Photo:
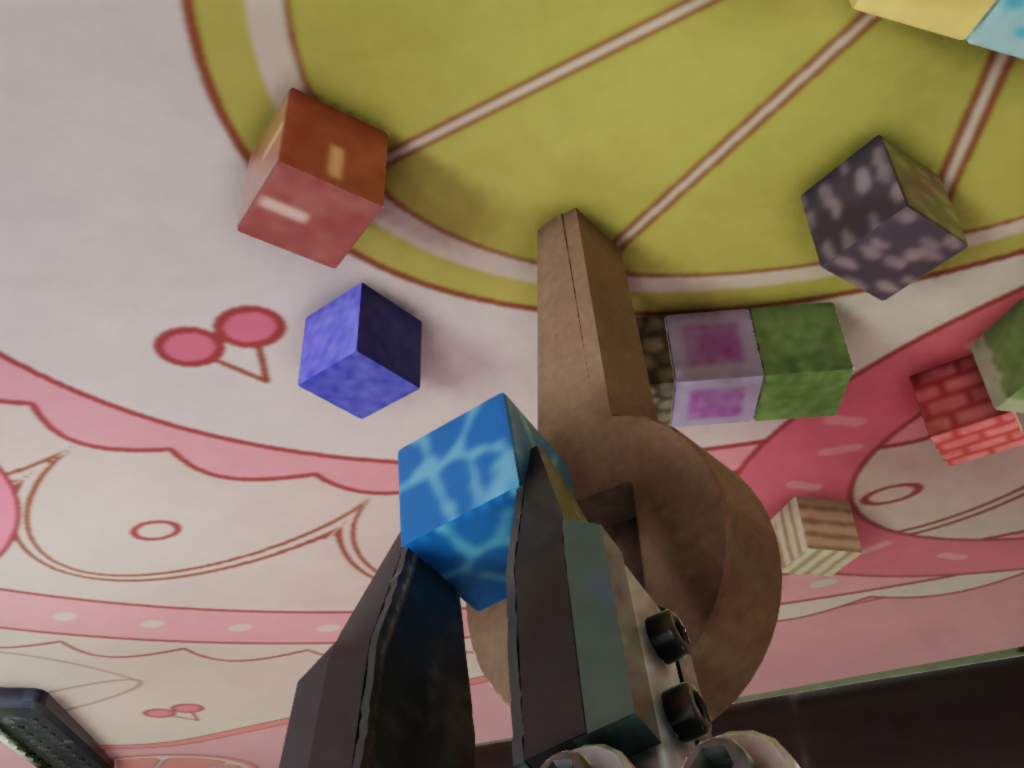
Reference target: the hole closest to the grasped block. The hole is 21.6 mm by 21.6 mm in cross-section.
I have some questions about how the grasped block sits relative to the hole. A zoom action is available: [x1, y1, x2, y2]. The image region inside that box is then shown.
[330, 300, 710, 680]
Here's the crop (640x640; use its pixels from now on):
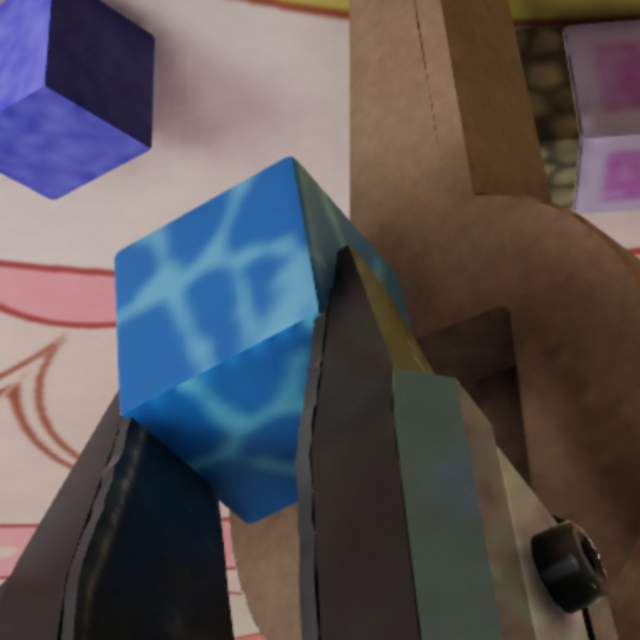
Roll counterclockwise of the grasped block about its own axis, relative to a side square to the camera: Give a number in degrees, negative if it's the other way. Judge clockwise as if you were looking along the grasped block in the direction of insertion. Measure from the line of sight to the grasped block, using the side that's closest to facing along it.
-26
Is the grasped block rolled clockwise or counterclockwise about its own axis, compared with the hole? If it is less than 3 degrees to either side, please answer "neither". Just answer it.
Counterclockwise
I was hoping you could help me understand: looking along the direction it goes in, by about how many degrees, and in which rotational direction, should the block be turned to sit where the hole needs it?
13° clockwise
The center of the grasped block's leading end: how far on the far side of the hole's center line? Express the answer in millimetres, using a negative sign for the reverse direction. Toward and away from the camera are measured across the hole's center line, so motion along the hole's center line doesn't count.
+3
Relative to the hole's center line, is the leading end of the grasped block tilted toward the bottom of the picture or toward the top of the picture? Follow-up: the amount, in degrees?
13 degrees down
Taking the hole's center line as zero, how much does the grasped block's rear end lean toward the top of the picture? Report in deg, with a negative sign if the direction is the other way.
+13
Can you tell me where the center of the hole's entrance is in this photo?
x=427, y=437
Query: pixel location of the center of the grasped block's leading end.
x=327, y=398
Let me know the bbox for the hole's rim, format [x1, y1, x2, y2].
[334, 302, 535, 574]
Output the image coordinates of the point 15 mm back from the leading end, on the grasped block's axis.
x=239, y=310
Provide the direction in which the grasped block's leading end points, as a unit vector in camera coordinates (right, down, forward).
[0.53, 0.61, 0.59]
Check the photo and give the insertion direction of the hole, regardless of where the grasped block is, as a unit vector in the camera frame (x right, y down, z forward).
[0.63, 0.42, 0.65]
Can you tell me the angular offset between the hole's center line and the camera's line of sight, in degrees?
40
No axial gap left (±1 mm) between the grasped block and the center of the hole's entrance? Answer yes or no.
No
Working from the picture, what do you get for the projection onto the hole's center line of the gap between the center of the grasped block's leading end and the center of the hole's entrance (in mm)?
11
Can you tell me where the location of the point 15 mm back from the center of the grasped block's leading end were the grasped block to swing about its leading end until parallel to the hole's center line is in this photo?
x=220, y=344
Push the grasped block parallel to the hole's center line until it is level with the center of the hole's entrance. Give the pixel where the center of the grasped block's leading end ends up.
x=399, y=434
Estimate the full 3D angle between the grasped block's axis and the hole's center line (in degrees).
13
